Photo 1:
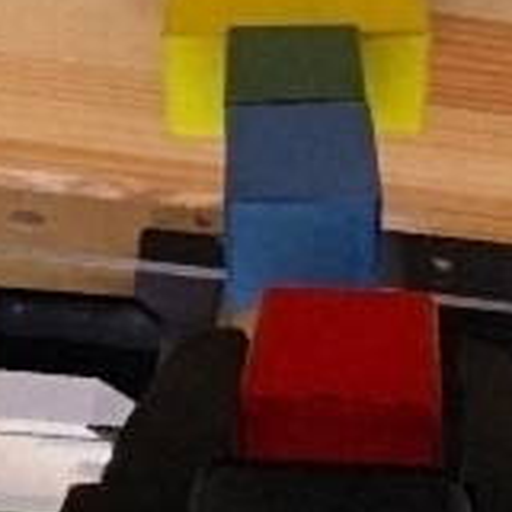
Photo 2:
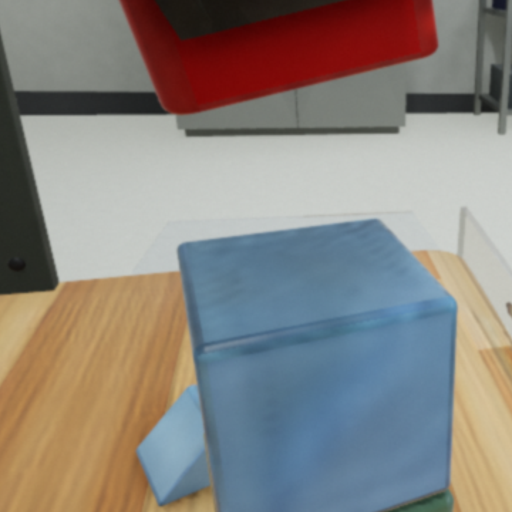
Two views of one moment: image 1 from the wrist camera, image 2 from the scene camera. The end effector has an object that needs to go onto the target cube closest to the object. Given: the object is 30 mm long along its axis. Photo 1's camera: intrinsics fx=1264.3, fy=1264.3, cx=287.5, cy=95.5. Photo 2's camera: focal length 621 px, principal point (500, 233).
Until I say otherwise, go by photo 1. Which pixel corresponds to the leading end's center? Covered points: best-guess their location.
(346, 360)
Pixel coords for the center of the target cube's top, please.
(303, 257)
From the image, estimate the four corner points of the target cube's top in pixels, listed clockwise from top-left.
(221, 199), (384, 196), (379, 312), (227, 315)
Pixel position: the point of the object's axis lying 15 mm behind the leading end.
(342, 414)
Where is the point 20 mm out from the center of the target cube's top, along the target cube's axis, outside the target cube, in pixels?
(306, 336)
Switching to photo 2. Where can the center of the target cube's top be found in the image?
(308, 267)
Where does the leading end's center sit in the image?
(287, 52)
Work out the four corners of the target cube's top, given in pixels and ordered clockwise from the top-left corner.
(173, 239), (381, 214), (462, 299), (191, 354)
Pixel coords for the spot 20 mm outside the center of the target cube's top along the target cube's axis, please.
(299, 109)
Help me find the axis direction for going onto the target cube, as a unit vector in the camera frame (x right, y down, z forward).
[-0.07, 0.92, 0.39]
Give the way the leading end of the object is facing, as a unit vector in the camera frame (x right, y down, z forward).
[0.08, 0.83, 0.55]
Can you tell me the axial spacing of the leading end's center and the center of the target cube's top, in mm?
25
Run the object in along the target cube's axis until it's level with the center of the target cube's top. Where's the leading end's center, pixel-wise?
(300, 247)
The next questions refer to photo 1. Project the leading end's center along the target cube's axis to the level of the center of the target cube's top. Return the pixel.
(339, 258)
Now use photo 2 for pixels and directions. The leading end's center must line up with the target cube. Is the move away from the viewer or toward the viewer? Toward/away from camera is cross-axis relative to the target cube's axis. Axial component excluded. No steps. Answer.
Toward
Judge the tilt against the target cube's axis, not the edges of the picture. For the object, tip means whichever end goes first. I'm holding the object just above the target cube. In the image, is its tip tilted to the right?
Yes
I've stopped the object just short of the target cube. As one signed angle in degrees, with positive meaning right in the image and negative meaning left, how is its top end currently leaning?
-11°
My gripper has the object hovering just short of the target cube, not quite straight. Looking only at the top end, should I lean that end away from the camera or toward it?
Away from the camera.
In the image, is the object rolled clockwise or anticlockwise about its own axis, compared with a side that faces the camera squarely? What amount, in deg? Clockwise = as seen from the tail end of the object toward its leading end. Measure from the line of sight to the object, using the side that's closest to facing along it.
8 degrees anticlockwise
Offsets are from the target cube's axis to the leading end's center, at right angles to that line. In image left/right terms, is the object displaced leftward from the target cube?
Yes
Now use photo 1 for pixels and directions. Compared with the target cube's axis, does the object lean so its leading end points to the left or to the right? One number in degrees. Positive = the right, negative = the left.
5
